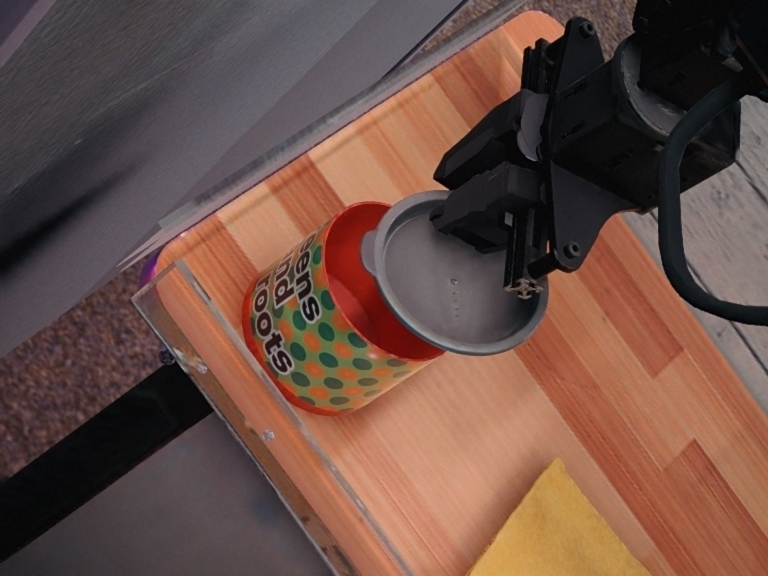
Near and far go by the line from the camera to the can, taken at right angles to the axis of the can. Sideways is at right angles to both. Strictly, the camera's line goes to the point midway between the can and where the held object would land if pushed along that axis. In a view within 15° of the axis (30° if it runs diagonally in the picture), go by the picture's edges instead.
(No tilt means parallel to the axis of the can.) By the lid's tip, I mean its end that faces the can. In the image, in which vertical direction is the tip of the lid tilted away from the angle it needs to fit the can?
Down
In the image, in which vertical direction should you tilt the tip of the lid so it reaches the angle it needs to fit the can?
Up
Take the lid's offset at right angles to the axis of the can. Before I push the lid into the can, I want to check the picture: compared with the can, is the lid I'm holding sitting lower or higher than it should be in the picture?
lower
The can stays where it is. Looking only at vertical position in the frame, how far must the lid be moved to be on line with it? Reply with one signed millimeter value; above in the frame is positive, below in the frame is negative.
+12 mm
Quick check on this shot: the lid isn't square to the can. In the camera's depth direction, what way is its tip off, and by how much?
Away from the camera, 10.7°
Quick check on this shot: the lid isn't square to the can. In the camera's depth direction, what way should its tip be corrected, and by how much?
Toward the camera, 10.7°
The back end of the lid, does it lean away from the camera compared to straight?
No
